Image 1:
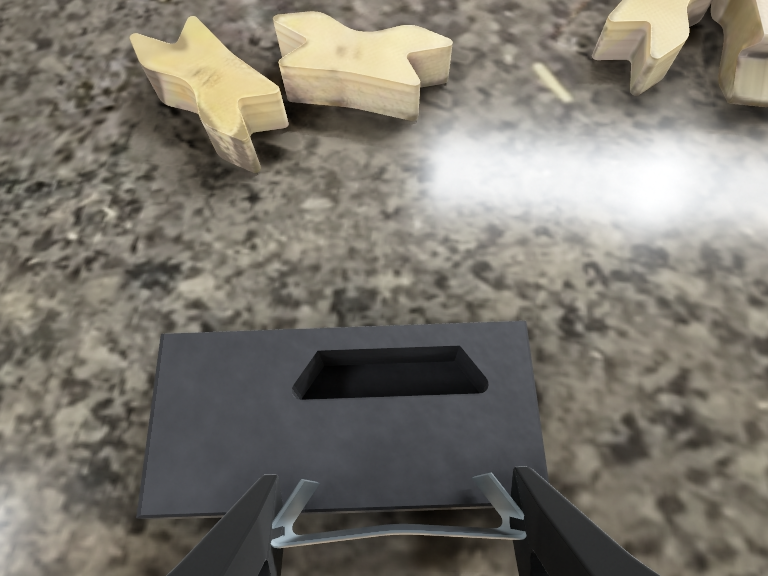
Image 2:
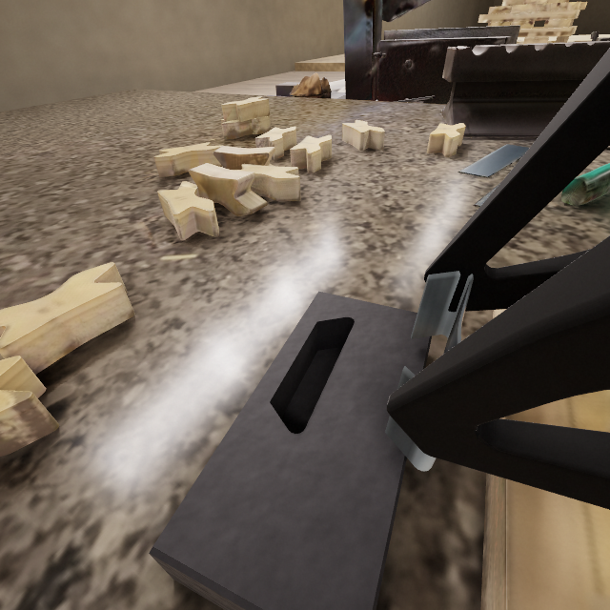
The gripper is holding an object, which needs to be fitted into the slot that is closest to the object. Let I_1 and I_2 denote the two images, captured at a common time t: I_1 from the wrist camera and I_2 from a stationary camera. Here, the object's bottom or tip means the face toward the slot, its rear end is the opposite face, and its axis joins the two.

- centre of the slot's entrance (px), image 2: (314, 362)
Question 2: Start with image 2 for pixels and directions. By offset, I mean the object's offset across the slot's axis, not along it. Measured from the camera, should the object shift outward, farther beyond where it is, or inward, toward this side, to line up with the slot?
Outward
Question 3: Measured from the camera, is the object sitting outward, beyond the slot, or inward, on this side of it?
Inward
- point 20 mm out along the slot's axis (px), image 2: (312, 311)
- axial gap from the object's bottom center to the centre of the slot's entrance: 2.7 mm
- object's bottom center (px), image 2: (420, 385)
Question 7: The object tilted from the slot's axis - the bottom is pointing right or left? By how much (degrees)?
3° left
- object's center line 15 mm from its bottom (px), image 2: (434, 346)
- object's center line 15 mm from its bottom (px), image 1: (397, 508)
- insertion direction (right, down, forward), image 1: [0.02, 0.40, 0.92]
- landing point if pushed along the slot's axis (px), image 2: (418, 391)
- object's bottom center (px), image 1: (396, 506)
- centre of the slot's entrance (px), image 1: (389, 371)
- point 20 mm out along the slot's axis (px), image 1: (388, 347)
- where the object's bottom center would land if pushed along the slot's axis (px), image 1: (396, 507)
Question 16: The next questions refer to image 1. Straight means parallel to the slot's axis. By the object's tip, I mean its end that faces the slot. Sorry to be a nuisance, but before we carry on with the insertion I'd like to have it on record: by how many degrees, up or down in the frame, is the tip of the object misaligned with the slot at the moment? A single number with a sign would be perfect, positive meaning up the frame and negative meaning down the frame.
+3°
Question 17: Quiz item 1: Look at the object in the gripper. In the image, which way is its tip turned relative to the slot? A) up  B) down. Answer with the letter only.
A
